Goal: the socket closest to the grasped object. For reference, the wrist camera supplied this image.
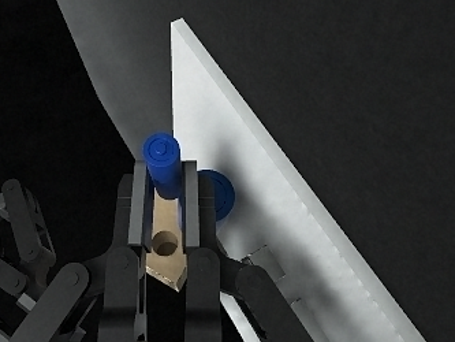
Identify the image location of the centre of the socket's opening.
(164, 243)

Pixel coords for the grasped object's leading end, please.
(169, 187)

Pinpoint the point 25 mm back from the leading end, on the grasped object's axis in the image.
(166, 171)

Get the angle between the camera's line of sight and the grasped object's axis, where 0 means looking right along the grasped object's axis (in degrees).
17

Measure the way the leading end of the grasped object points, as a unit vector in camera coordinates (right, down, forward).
[0.06, 0.29, 0.96]

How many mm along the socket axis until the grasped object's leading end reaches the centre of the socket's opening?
Can't tell exactly from this far: probably 71 to 96 mm. A closer look would settle it.

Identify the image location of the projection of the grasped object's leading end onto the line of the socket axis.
(151, 202)

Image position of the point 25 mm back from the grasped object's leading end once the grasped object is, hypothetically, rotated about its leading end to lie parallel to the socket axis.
(165, 163)

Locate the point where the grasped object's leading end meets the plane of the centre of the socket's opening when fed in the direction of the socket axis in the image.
(177, 232)

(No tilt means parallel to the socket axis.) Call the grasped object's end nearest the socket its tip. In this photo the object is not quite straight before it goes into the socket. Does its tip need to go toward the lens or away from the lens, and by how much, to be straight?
Toward the lens, 9°

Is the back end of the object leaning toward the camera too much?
Yes

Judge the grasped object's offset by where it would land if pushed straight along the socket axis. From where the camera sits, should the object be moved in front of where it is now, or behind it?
in front
